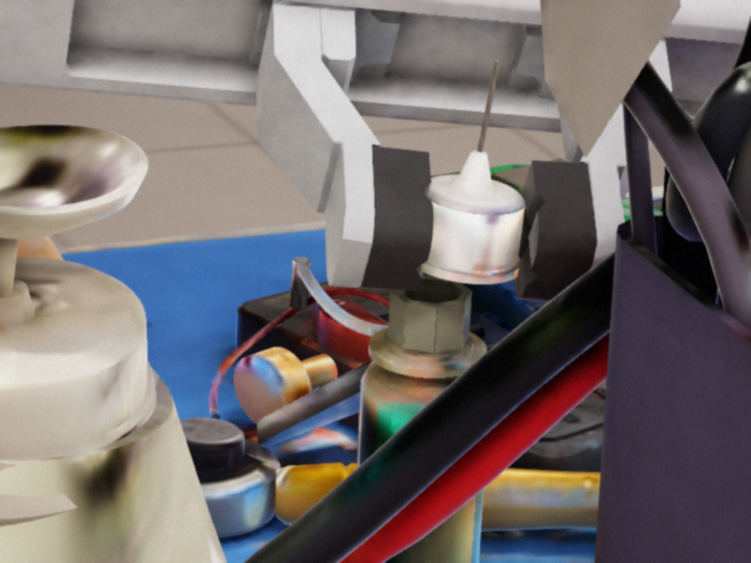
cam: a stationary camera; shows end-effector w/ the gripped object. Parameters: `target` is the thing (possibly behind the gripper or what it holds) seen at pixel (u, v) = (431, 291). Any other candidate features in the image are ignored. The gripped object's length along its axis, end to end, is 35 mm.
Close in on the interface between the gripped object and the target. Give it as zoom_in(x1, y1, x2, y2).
zoom_in(270, 30, 620, 380)
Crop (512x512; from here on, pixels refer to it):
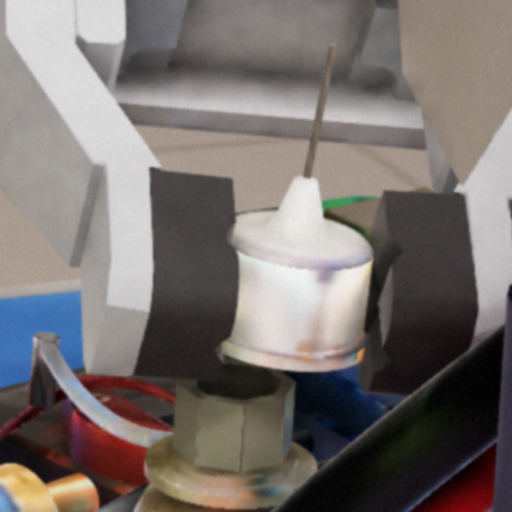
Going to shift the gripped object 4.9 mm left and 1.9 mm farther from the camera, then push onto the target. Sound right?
No. Tilt the gripped object's rear end 5° left, pivoting on its leading end. Then make that move, and slide it straight on.
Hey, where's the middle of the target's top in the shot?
(235, 381)
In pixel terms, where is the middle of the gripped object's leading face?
(281, 338)
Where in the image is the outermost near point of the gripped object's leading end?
(279, 369)
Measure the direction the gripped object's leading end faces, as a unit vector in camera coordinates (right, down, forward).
[-0.13, 0.92, 0.36]
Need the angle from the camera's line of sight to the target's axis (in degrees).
68°
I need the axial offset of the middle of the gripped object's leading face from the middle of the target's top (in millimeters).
6.4 mm
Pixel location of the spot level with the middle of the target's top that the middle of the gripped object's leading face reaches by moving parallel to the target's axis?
(277, 390)
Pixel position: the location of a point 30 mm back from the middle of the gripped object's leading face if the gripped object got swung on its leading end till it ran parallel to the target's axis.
(296, 87)
